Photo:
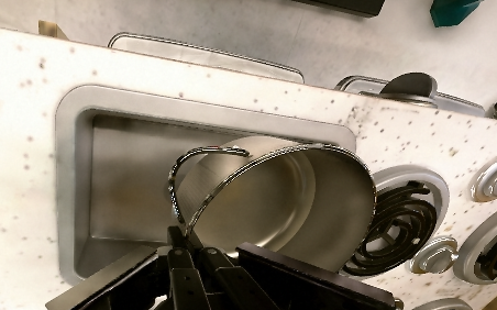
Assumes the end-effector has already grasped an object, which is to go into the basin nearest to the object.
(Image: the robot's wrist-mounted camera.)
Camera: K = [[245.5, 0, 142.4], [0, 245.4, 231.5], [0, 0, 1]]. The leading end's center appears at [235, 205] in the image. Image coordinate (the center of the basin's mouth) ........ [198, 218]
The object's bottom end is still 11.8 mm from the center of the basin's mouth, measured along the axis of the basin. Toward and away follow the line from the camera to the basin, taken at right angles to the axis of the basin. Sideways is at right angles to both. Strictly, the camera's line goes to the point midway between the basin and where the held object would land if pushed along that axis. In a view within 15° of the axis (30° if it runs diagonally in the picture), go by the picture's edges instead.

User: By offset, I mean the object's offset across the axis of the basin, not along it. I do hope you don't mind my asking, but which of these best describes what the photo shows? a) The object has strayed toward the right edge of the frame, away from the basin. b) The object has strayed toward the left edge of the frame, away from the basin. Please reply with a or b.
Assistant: a
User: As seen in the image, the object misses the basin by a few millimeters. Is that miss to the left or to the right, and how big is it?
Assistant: To the right, 32.1 mm
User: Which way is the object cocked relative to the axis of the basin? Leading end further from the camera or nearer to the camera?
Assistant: Nearer
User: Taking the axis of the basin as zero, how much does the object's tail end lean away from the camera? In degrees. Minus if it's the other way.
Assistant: 1.9
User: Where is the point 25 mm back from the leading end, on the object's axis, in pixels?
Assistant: [249, 219]
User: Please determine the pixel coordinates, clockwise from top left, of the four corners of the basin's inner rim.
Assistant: [75, 105], [346, 146], [272, 287], [73, 280]
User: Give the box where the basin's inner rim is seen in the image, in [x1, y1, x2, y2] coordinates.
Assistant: [73, 105, 346, 287]
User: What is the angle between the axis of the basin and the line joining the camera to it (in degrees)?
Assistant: 32.9
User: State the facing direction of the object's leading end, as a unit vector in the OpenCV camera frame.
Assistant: [-0.13, -0.52, 0.84]
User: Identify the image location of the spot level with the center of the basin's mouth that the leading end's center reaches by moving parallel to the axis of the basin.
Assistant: [229, 200]
